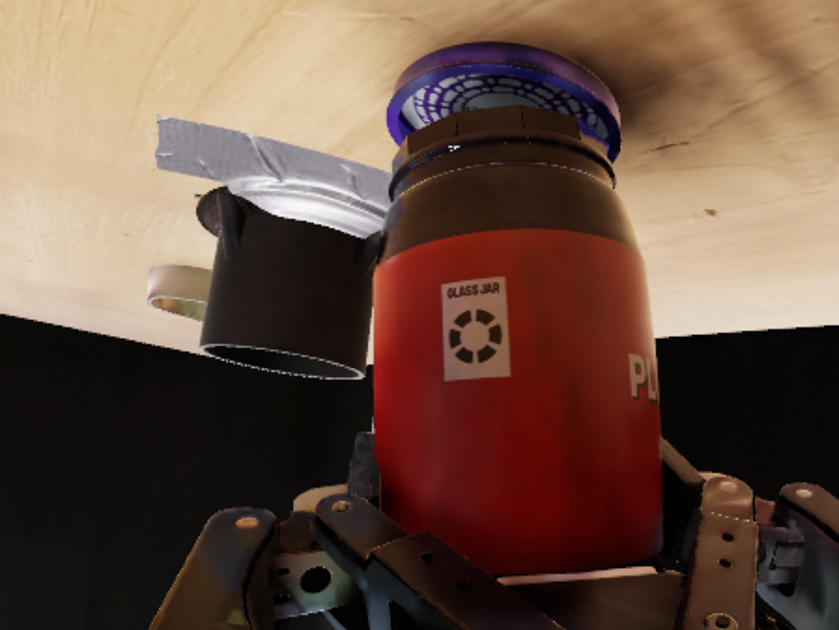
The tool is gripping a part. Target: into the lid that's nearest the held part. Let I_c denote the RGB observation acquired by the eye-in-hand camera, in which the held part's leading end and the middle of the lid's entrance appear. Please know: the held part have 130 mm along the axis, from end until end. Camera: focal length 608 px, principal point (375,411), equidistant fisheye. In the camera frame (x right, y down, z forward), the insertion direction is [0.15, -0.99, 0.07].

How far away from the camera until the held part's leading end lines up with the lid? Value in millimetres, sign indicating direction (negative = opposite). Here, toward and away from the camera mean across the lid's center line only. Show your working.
Leading end at (499,160), lid at (502,136)
Gap along the axis ≈ 7.5 mm
Pushed straight in, it lands at (501,137)
Its miss has a component of 1.3 px away from the camera
Scale that way ≈ 1.78 px/mm
Offset = 1.3 / 1.78 = 0.7 mm
Final answer: -0.7
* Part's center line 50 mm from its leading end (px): (512,334)
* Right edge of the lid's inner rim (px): (607,151)
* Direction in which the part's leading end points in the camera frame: [-0.02, -1.00, 0.09]
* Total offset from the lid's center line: 0.8 mm
